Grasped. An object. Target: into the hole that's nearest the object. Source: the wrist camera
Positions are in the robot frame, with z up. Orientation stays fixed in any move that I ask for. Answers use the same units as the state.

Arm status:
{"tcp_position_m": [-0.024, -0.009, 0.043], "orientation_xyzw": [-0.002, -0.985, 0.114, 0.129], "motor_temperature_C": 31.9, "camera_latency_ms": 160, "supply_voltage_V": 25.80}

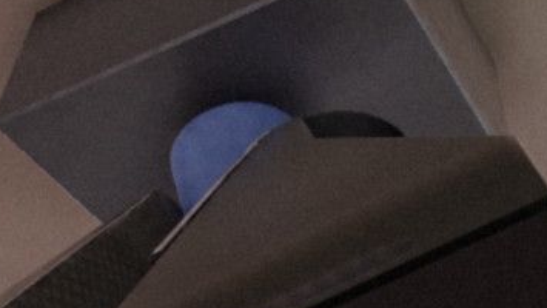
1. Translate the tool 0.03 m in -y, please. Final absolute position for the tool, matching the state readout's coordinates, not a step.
[-0.024, -0.039, 0.043]
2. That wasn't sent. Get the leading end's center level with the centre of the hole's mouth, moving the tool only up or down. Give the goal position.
[-0.024, -0.009, 0.038]
